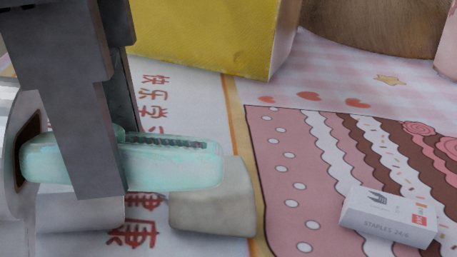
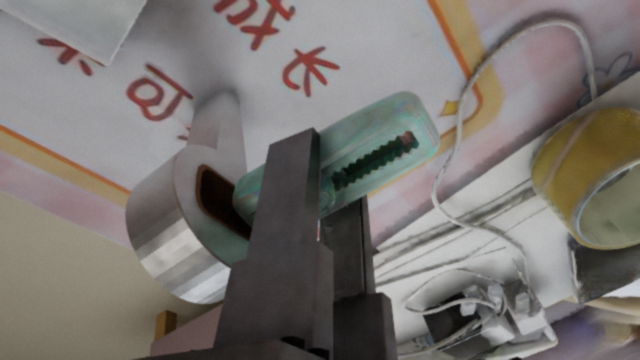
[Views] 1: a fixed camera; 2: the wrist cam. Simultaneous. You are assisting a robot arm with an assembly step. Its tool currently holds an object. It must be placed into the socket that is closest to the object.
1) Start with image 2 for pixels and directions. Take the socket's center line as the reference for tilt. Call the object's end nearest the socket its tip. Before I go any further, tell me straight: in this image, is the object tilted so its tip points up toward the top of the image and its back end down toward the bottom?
Yes

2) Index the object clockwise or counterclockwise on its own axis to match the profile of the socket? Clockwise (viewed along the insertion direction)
counterclockwise

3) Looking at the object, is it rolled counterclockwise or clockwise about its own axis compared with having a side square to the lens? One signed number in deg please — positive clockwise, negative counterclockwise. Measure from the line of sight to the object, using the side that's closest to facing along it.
-33

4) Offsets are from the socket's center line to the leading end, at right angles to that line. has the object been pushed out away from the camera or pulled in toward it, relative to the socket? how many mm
pushed out away from the camera, 3 mm

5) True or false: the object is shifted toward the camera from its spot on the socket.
False

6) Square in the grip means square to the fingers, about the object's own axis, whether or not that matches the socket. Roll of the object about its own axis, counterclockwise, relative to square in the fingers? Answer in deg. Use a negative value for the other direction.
-12

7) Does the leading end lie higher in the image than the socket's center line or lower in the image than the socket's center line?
lower

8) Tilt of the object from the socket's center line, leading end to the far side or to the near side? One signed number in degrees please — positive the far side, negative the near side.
1
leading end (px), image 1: (25, 154)
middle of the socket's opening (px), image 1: (28, 149)
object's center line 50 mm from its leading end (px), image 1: (168, 161)
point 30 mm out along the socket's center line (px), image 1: (112, 156)
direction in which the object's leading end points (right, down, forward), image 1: [-1.00, -0.05, -0.03]
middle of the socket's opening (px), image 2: (233, 206)
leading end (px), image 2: (247, 214)
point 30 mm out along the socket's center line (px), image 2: (301, 160)
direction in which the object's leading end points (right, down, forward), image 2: [-0.84, 0.45, 0.32]
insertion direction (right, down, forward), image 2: [-0.80, 0.52, 0.30]
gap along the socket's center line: 1 mm
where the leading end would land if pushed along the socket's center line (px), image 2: (245, 216)
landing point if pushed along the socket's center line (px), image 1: (23, 154)

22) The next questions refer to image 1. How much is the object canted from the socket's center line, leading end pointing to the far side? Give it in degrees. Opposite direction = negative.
4

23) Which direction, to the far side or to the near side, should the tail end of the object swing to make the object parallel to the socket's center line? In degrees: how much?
far side, 4°
